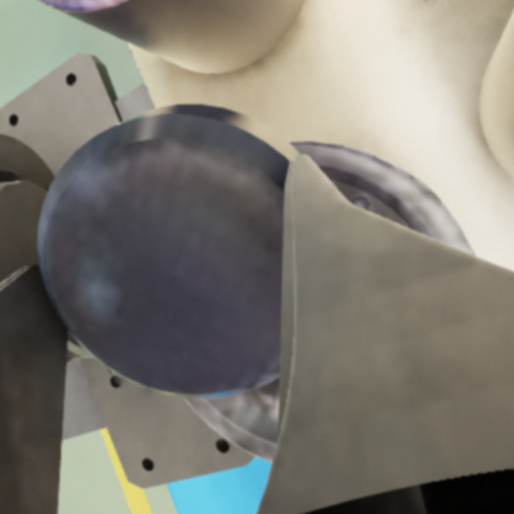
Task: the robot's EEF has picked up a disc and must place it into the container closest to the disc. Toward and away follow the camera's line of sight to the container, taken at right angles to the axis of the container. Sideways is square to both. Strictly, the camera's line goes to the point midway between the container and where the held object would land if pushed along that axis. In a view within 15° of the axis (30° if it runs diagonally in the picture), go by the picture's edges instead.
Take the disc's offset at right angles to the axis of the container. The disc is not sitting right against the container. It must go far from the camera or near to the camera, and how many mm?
Near to the camera, by 10 mm.
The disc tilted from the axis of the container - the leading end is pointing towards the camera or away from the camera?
away
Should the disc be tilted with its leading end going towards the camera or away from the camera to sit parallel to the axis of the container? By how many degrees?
3° towards
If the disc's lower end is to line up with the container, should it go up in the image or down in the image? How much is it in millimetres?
22 mm down
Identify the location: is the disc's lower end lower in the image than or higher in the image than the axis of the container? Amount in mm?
22 mm higher
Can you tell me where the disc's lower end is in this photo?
(191, 241)
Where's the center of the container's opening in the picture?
(292, 308)
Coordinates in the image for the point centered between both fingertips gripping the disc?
(157, 230)
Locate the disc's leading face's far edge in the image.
(90, 297)
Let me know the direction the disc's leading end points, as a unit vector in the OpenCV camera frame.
[0.27, -0.31, 0.91]
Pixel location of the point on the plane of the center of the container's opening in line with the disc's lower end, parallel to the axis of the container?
(207, 237)
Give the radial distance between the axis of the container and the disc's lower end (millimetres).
24
